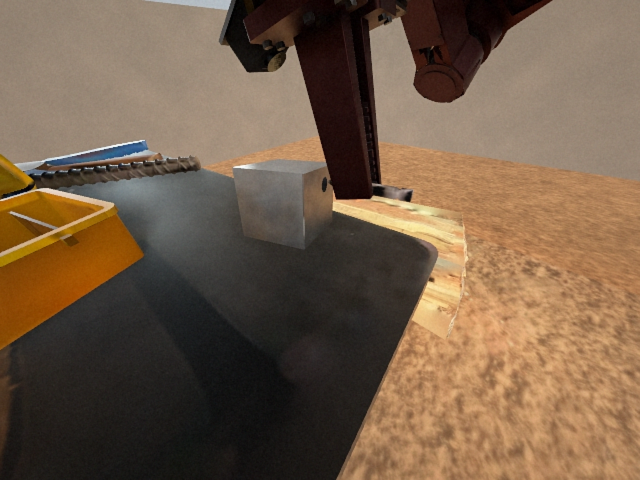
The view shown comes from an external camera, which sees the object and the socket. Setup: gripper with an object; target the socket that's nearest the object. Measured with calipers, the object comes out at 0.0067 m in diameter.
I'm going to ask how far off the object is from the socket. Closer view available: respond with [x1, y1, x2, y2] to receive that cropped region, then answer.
[300, 130, 400, 230]
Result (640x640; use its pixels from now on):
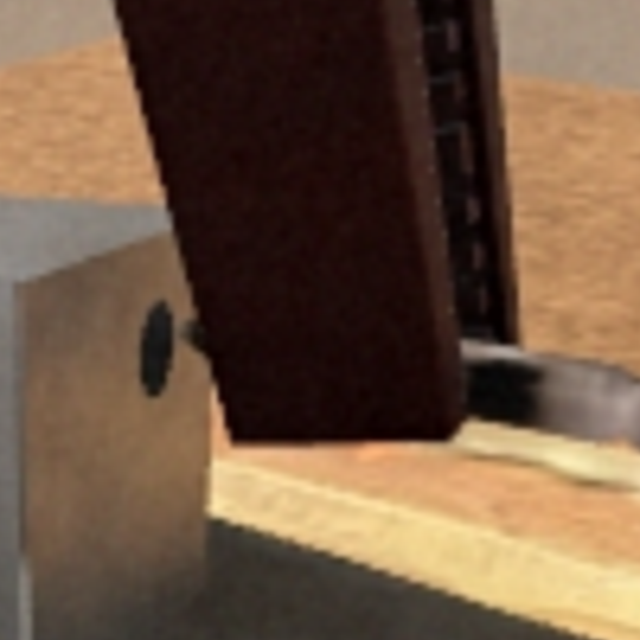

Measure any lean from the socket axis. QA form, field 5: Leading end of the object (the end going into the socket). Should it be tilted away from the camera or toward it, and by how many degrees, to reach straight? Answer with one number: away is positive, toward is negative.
-7°

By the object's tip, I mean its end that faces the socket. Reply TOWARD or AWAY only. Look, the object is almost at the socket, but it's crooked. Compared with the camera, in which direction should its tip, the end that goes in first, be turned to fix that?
TOWARD

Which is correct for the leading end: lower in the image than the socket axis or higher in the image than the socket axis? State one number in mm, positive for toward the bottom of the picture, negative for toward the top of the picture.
-2.2

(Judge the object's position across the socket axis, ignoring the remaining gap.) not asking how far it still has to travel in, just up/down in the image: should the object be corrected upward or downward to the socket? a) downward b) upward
a

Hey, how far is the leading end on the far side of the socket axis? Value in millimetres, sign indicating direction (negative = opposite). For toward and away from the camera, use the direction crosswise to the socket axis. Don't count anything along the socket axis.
-6.3

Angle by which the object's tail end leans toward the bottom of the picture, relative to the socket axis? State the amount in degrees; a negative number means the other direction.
4

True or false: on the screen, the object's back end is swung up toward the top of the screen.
False
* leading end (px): (182, 330)
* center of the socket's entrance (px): (157, 350)
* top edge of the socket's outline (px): (162, 299)
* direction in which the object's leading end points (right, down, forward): [-0.86, -0.27, 0.43]
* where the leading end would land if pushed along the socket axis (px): (137, 326)
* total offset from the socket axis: 6.6 mm
